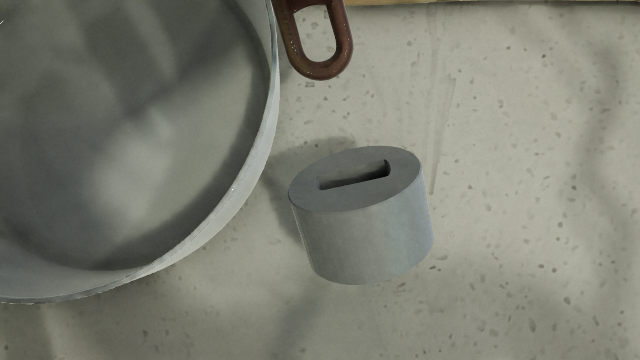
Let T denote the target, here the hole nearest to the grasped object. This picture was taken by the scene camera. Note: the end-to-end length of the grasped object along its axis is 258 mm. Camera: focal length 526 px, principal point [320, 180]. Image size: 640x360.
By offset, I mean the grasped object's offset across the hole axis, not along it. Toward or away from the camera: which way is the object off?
Toward the camera

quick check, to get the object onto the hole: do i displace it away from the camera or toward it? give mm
away from the camera, 2.3 mm

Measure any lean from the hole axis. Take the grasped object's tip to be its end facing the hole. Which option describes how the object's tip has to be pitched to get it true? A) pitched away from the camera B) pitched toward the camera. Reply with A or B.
A

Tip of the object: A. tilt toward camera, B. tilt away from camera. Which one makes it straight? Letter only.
B

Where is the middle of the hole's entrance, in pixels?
[353, 175]

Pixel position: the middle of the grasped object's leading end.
[328, 79]

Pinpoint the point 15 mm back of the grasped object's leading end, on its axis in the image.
[315, 30]

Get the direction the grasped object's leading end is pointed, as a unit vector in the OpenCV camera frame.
[0.26, 0.95, 0.16]

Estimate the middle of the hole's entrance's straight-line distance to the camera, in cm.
17.9 cm

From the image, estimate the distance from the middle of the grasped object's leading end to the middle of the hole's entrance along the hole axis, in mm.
35.0

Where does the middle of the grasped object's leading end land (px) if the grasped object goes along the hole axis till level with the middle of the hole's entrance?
[353, 178]
